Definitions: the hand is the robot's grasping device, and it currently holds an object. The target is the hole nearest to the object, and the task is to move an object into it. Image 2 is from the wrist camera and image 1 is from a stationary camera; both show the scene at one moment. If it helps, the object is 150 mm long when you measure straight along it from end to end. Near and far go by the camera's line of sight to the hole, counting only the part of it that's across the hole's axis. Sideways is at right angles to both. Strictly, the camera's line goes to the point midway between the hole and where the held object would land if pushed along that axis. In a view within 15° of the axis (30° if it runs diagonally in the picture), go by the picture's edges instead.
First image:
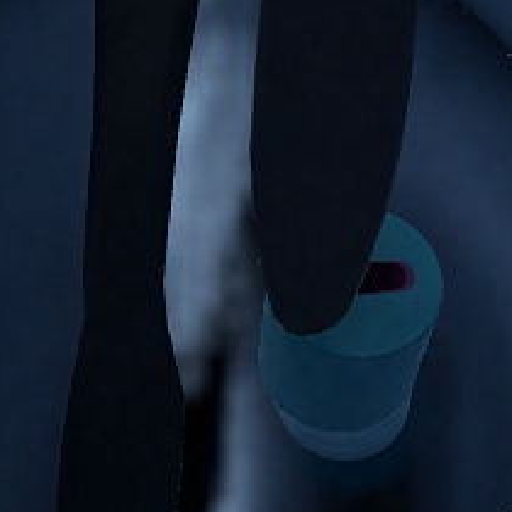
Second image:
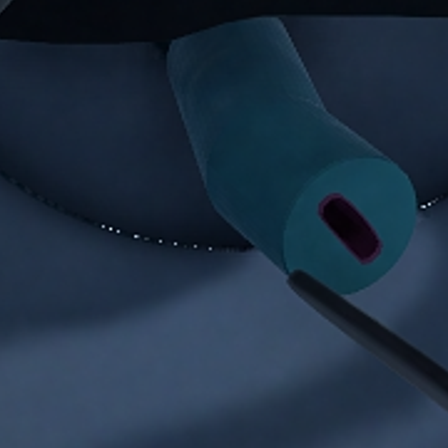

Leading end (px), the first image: (309, 324)
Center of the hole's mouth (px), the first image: (357, 278)
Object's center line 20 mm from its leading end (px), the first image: (318, 215)
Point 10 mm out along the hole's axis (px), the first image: (367, 235)
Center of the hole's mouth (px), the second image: (351, 228)
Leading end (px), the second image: (300, 283)
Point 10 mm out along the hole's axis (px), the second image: (390, 260)
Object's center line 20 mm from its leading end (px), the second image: (388, 347)
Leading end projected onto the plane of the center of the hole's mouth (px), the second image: (262, 248)
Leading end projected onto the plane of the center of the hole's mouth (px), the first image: (302, 365)

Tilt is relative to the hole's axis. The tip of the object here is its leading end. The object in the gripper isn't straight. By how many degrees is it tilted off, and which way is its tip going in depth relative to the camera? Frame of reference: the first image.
3.1°, tip toward the camera

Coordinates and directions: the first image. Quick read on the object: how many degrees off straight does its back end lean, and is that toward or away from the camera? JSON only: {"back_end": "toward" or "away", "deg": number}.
{"back_end": "away", "deg": 3.1}

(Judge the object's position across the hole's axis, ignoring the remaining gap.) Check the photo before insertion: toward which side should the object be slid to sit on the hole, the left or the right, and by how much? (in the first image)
The right, 4.1 mm

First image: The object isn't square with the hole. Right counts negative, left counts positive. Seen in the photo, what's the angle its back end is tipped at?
2.8°

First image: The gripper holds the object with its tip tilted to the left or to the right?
The tip is tilted to the right.

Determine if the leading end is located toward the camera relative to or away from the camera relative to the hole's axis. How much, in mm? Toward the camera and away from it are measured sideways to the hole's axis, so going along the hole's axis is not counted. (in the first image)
12.5 mm toward
